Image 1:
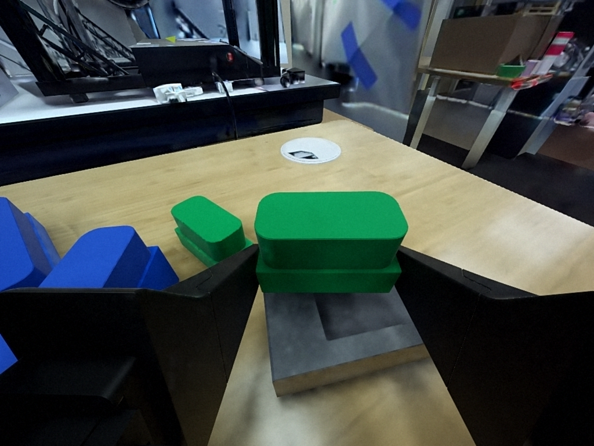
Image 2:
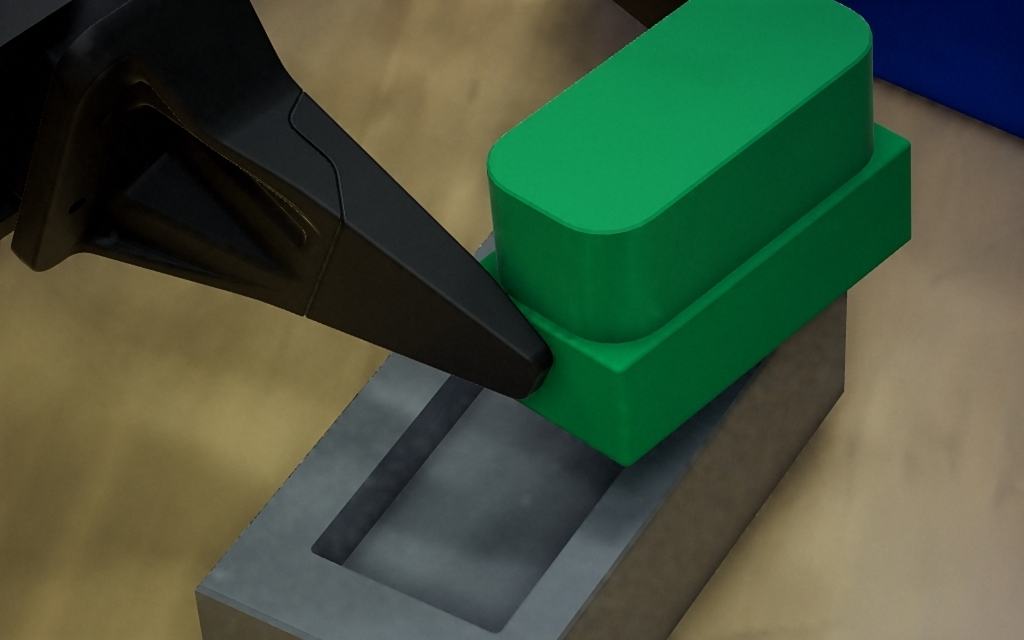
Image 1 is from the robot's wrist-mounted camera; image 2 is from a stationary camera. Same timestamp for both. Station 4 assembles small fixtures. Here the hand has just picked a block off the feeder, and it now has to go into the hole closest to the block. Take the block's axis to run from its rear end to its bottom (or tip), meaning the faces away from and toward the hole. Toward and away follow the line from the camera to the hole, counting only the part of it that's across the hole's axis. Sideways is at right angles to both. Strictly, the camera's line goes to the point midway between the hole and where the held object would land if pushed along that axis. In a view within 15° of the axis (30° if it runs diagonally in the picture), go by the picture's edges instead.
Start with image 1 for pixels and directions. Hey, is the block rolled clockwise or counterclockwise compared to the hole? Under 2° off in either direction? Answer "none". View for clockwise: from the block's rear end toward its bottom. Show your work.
Across its bottom, its midline runs from (265, 265) to (382, 265)
Matched to the hole, that would run from (264, 277) to (377, 254)
So it's rolled about 13° clockwise
So: Clockwise

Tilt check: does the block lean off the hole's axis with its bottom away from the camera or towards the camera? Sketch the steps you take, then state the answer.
Bottom at (323, 265)
30 mm back along its center line: (327, 228)
If it were straight, that would be at (328, 224)
The difference has a component of 3.5 px towards the camera
At about 1.56 px/mm, that's 3.5 / 1.56 = 2.2 mm
Its rear end leans asin(2.2 / 30) = 4° that way, so its bottom points away from the camera
So: Away
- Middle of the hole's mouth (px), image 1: (373, 297)
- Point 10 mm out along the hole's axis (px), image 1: (377, 288)
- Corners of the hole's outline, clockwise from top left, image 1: (310, 283), (408, 265), (444, 314), (326, 341)
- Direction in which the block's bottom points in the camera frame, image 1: [0.03, 0.69, 0.72]
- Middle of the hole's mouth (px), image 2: (516, 445)
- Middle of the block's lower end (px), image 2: (694, 303)
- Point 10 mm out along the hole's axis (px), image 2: (513, 400)
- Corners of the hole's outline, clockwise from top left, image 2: (533, 272), (716, 345), (497, 635), (307, 551)
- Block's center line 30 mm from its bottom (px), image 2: (684, 147)
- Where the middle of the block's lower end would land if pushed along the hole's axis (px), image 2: (695, 373)
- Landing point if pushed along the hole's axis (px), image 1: (321, 281)

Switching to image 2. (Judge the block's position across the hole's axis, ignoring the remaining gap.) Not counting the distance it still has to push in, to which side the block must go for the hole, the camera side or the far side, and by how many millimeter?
To the camera side, 13.1 mm.

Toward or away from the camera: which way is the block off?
Away from the camera
